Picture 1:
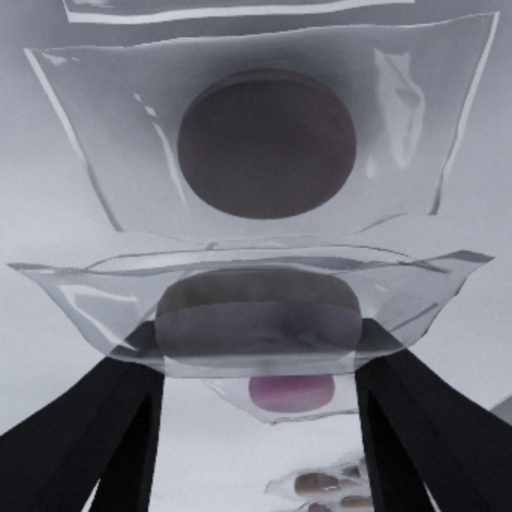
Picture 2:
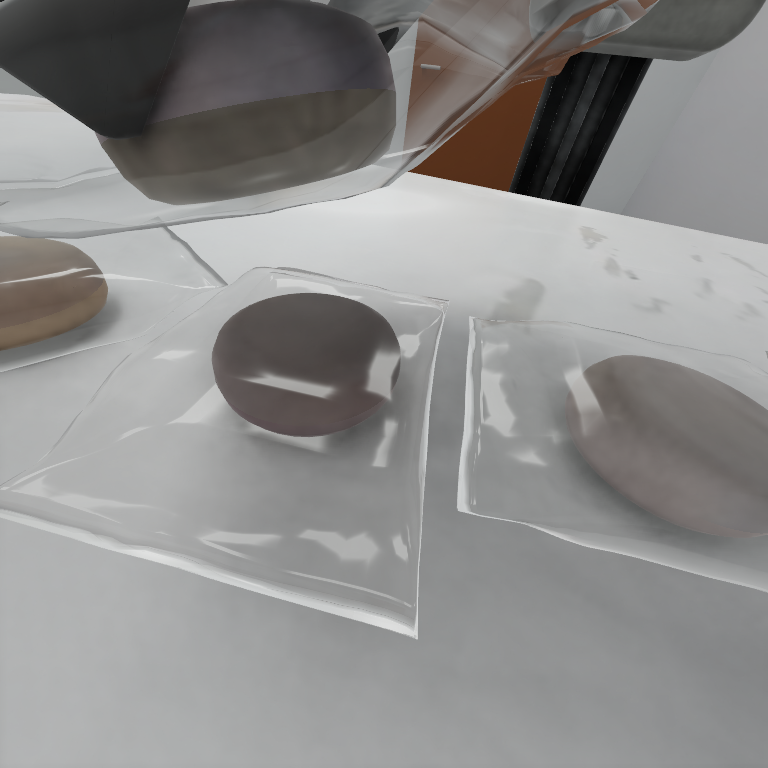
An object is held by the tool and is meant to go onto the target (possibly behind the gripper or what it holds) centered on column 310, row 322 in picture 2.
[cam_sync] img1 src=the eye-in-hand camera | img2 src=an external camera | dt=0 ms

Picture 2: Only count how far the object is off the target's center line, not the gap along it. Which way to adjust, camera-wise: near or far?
Near.
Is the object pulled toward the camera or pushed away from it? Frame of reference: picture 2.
pushed
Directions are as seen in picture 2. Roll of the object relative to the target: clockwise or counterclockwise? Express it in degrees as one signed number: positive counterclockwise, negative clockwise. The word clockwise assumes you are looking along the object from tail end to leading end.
-2
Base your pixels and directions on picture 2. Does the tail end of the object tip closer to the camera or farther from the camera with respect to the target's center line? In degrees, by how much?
farther, 8°
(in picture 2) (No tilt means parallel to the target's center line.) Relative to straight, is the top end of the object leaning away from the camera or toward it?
It leans 8 degrees away from the camera.
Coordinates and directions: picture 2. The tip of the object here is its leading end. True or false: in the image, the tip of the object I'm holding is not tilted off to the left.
True
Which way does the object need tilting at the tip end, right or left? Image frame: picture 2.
Left
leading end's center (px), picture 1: (256, 279)
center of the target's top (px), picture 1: (268, 180)
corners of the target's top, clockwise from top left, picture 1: (135, 102), (391, 85), (365, 237), (183, 247)
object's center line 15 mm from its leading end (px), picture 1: (258, 352)
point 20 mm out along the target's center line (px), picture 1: (271, 256)
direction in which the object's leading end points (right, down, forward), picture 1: [-0.02, -0.95, 0.32]
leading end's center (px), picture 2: (279, 194)
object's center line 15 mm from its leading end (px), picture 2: (239, 70)
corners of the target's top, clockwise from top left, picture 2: (106, 364), (259, 260), (435, 296), (406, 438)
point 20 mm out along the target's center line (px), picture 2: (303, 218)
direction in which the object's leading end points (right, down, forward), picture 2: [0.15, 0.76, 0.63]
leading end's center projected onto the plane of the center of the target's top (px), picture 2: (293, 309)
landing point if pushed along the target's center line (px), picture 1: (254, 197)
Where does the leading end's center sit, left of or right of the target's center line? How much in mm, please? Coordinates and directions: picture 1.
left, 3.3 mm
